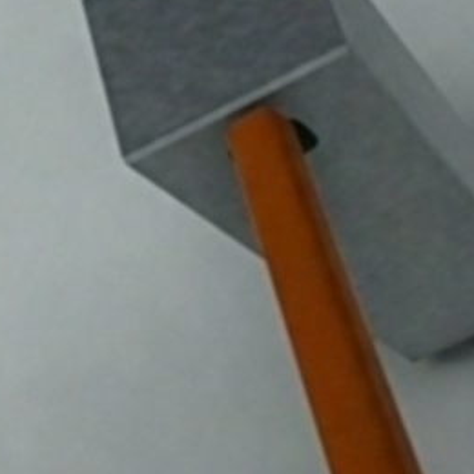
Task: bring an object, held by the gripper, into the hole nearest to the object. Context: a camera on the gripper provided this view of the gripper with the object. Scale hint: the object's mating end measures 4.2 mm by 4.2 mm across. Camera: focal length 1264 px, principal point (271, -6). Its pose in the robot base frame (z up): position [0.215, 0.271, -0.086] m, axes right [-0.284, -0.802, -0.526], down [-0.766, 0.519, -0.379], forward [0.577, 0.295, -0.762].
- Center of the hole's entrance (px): (273, 147)
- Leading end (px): (257, 123)
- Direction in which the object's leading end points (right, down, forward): [-0.29, -0.76, 0.59]
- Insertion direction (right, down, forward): [-0.28, -0.77, 0.58]
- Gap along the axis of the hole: 1.2 mm
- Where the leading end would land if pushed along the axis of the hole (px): (252, 109)
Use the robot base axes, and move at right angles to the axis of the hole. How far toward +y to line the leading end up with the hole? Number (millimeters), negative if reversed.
+2.0
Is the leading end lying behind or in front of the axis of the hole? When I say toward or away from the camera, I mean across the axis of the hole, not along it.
In front
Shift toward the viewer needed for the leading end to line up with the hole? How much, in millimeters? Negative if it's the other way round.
-6.2
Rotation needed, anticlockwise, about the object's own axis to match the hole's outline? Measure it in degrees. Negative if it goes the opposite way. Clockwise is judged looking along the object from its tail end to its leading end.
-7
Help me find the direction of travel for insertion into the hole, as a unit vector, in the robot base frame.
[1.00, 0.00, 0.00]
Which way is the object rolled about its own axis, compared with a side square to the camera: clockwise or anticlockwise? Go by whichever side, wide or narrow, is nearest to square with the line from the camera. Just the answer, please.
Anticlockwise
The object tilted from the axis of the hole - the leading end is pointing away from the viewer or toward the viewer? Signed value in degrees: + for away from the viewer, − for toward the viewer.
+1
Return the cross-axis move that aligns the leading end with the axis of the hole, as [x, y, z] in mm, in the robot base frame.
[0.0, 2.0, -5.9]
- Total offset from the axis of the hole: 6.3 mm
